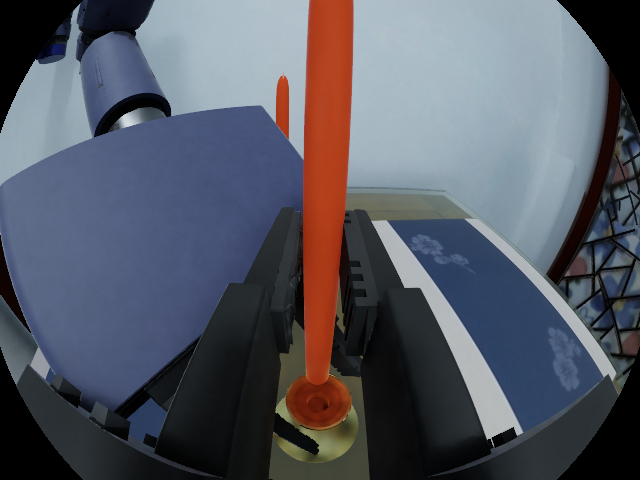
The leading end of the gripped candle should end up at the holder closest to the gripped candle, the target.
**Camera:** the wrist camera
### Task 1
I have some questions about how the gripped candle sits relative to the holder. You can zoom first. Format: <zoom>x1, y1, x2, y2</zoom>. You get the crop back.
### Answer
<zoom>260, 320, 400, 460</zoom>
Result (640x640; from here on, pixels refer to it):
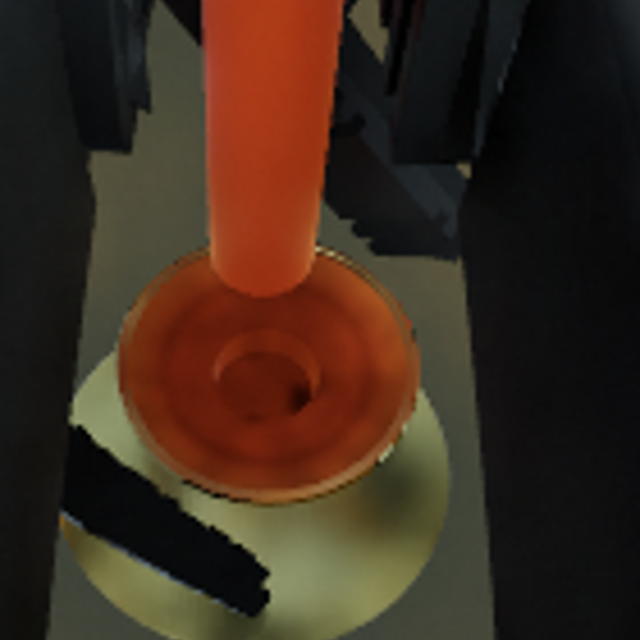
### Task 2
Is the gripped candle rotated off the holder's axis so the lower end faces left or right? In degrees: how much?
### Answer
Right, 1 degree
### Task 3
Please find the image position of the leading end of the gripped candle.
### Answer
(261, 255)
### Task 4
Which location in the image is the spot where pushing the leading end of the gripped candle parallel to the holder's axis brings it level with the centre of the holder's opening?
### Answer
(259, 282)
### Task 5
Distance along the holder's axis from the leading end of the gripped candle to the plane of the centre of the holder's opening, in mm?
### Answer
8.4 mm
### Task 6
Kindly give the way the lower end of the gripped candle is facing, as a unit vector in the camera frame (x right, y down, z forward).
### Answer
[-0.03, 0.87, 0.50]
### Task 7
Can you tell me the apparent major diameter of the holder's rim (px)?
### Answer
269 px
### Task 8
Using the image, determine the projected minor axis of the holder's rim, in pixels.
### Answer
236 px
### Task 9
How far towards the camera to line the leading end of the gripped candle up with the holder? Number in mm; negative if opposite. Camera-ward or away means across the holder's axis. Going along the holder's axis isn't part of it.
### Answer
10.6
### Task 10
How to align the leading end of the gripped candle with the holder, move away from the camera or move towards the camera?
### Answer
Towards
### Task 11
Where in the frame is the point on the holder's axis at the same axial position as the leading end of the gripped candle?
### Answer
(270, 341)
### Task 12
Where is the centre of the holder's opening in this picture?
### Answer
(267, 363)
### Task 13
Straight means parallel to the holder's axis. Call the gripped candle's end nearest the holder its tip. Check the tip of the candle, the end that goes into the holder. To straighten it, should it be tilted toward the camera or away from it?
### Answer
Away from it
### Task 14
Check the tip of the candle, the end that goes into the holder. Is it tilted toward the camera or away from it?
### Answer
Toward the camera
